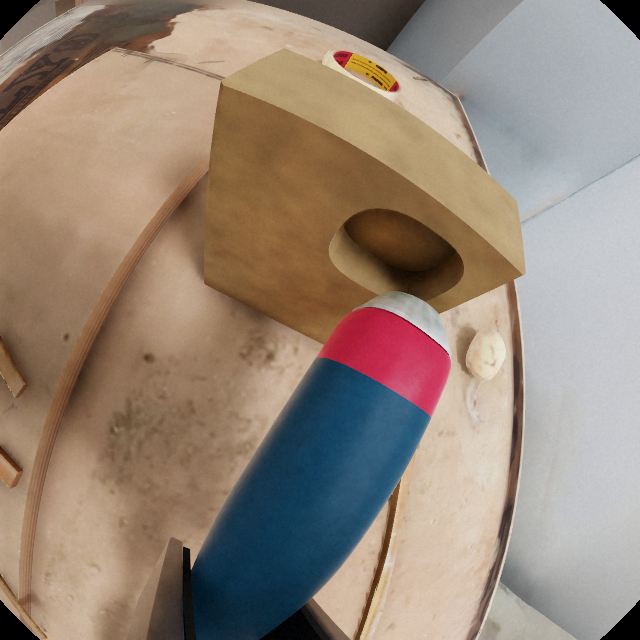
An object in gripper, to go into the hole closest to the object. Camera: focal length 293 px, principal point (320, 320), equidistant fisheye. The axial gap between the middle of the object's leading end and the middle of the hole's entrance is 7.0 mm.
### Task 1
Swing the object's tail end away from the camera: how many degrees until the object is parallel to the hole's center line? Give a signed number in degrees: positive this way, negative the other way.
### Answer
-6
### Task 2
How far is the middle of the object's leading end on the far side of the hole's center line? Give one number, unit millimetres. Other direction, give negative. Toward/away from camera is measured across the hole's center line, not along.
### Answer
+8.3
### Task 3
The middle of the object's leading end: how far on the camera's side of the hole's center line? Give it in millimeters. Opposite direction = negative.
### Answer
-8.3
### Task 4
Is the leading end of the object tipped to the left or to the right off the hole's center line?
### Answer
right
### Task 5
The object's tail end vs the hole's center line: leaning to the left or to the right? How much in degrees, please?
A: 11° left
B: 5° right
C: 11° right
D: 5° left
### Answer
A
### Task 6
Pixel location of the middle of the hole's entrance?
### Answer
(393, 263)
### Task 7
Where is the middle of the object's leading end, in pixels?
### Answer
(412, 308)
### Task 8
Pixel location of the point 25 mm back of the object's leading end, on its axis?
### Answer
(370, 390)
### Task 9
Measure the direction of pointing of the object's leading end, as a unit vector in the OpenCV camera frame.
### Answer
[0.51, -0.83, 0.25]
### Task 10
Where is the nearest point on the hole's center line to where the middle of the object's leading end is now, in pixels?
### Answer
(387, 284)
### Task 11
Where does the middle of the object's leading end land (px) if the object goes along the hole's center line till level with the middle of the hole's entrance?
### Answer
(417, 288)
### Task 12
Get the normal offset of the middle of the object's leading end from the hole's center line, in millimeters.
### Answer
11.4
